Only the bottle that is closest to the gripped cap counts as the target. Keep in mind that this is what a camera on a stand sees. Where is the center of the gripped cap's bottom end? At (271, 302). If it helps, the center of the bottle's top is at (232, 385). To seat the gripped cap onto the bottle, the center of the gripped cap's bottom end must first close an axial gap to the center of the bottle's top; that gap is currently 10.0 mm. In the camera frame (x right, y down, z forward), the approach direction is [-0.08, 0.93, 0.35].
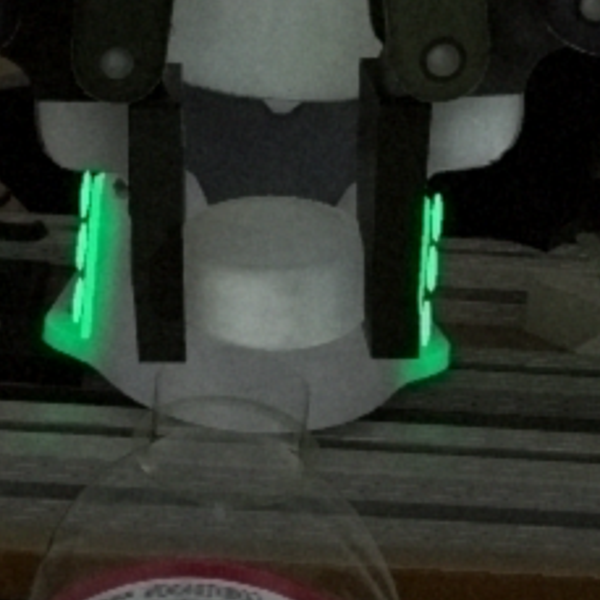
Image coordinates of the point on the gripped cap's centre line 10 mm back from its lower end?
(272, 240)

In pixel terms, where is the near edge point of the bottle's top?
(227, 428)

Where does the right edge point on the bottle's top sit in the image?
(311, 394)

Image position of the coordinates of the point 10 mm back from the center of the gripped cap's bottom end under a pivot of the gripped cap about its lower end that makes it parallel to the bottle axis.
(278, 240)

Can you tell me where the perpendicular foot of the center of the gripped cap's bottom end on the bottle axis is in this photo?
(239, 323)

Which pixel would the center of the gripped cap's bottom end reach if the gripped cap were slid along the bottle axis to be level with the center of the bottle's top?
(264, 362)

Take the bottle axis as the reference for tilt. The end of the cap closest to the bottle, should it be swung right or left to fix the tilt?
It should be swung left.

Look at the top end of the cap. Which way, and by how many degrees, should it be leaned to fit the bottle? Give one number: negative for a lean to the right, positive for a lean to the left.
-5°

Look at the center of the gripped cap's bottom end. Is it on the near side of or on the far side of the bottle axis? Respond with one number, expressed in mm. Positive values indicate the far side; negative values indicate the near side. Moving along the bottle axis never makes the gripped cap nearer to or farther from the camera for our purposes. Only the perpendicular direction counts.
7.8

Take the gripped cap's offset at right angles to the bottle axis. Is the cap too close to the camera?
No.

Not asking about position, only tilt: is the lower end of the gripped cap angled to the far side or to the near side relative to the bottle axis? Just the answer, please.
far side

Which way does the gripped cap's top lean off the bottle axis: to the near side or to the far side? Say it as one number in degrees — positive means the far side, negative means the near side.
-2
